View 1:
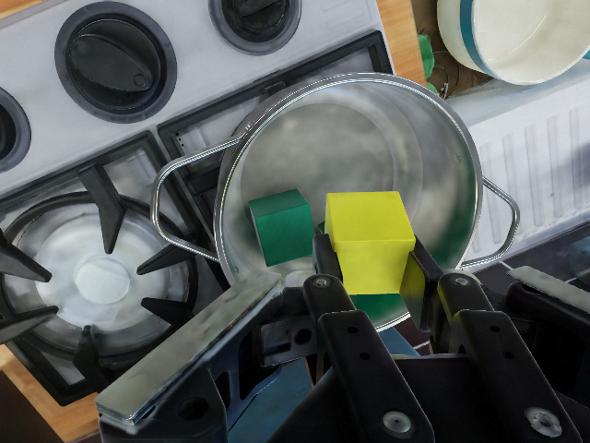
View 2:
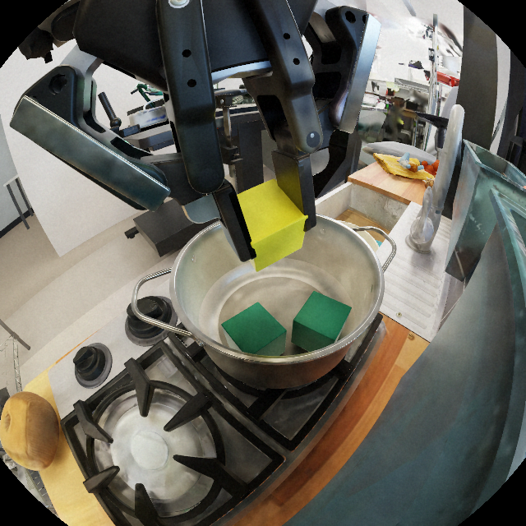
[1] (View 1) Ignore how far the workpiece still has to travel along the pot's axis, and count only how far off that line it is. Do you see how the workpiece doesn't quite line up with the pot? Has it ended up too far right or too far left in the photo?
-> It's ended up too far left.
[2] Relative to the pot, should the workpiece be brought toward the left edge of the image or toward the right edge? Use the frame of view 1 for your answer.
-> It should be brought toward the right edge.
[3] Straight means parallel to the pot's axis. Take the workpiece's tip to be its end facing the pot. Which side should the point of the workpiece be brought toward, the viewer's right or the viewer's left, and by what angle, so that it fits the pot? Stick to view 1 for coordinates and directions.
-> The viewer's left, 10°
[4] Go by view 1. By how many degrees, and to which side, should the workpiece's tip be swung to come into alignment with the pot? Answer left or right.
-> 10 degrees, left
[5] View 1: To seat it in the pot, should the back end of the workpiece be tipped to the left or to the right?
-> right
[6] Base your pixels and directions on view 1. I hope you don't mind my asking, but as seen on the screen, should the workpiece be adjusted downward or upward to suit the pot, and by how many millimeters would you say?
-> Downward, 5.6 mm
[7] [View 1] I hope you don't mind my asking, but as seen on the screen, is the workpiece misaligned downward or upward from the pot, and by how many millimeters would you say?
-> Upward, 5.6 mm
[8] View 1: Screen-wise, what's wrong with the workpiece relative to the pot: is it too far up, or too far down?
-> It's too far up on the screen.
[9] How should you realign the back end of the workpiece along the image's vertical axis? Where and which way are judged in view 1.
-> Tilt it up
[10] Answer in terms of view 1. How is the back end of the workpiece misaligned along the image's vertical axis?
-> Tilted down
